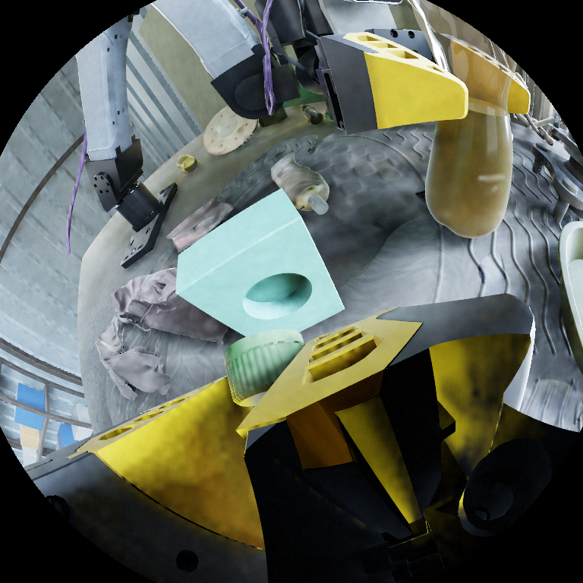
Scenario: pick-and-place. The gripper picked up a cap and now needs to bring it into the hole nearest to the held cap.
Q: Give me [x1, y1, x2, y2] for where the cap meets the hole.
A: [180, 240, 390, 450]
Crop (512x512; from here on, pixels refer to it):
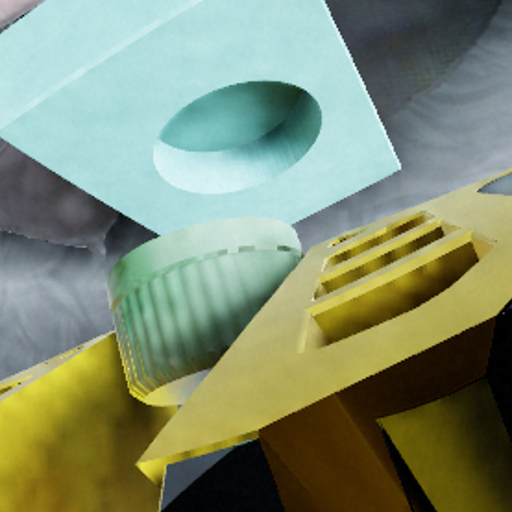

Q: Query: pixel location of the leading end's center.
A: (203, 267)

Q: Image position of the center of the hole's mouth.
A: (240, 143)

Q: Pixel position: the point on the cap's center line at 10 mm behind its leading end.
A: (222, 331)

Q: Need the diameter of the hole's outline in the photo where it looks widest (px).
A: 174 px

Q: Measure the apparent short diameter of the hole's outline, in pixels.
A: 103 px

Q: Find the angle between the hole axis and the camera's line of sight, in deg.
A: 54 degrees

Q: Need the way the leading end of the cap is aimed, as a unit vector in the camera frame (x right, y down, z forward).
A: [-0.32, -0.77, 0.55]

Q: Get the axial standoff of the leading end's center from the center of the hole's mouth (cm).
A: 2.2 cm

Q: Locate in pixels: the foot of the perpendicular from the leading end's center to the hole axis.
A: (279, 254)

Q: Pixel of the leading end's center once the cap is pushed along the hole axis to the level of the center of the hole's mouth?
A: (172, 149)

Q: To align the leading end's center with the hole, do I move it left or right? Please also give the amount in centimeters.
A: right, 1.1 cm

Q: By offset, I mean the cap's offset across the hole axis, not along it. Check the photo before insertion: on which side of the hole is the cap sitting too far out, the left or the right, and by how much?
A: The left, 11 mm

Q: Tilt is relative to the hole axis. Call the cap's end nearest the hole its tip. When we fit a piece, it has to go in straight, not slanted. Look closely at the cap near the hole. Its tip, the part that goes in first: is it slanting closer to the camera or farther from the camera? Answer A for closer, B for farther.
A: A

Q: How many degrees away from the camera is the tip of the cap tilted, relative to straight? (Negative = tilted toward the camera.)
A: -2°

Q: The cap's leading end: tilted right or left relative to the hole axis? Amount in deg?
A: left, 1 degree

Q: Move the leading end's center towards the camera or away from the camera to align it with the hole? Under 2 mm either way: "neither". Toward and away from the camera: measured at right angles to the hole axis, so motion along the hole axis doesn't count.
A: away

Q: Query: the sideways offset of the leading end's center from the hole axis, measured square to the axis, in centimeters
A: 1.2 cm

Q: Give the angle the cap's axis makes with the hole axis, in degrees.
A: 3 degrees
